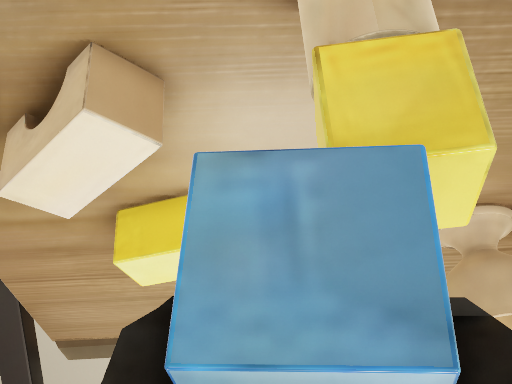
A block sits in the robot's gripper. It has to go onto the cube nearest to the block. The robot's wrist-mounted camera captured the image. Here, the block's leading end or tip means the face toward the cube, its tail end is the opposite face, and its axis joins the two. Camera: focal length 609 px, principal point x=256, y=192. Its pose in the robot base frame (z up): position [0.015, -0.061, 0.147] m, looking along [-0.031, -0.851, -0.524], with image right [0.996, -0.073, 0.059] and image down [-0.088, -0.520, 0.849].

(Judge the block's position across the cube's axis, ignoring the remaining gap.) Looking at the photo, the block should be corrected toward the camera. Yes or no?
No

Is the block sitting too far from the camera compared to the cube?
No

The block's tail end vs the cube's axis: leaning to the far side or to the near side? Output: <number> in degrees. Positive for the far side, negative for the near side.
-8

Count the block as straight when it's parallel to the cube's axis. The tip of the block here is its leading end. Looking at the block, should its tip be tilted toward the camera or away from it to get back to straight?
toward

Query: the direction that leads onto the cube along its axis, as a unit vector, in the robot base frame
[0.00, 0.00, -1.00]

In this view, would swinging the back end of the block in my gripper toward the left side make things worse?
Yes

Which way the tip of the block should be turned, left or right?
It should be turned to the left.

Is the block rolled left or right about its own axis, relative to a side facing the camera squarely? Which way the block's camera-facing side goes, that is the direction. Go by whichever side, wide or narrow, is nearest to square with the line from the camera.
left

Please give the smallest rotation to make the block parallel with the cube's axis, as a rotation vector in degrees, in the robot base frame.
[7, 6, 0]
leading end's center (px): x=315, y=269
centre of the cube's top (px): x=405, y=200
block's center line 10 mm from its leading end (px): x=315, y=324
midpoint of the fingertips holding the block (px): x=316, y=321
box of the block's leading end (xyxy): [192, 142, 425, 346]
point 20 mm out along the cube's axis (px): x=427, y=297
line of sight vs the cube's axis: 61 degrees
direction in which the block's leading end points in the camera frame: [0.06, -0.79, 0.62]
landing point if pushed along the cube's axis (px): x=305, y=187
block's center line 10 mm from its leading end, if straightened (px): x=322, y=326
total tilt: 9 degrees
